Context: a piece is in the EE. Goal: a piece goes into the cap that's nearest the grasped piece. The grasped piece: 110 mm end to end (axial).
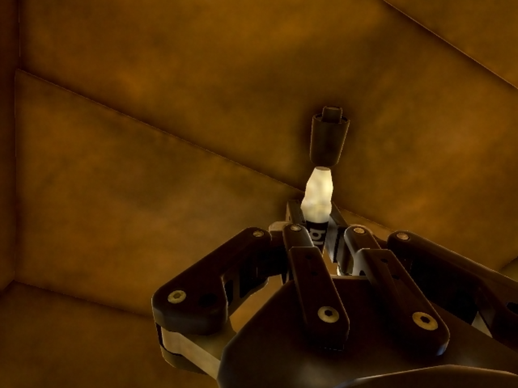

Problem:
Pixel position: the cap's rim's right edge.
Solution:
(337, 161)
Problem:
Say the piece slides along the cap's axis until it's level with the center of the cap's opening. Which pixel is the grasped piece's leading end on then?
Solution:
(323, 162)
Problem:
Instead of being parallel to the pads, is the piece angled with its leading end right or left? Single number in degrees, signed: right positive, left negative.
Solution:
+2
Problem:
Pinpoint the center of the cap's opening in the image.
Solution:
(323, 159)
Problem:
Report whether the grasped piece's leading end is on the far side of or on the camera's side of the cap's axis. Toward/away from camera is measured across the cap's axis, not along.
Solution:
Camera's side
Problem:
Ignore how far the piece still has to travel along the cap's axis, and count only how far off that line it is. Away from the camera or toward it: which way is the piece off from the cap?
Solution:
toward
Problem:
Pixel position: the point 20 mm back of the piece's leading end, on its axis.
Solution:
(316, 202)
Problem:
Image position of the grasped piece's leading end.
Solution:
(322, 168)
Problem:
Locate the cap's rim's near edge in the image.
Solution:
(322, 165)
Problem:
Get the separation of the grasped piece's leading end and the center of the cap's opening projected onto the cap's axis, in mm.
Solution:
3.6
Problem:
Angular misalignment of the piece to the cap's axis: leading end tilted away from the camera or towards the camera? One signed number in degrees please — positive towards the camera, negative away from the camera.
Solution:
-11
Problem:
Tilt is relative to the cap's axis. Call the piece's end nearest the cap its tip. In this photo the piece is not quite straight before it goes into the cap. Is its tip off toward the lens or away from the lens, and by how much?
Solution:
Away from the lens, 11°
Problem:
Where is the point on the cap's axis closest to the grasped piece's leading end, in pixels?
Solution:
(322, 165)
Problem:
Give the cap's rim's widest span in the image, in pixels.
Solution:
28
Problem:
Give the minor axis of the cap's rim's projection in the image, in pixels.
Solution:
11
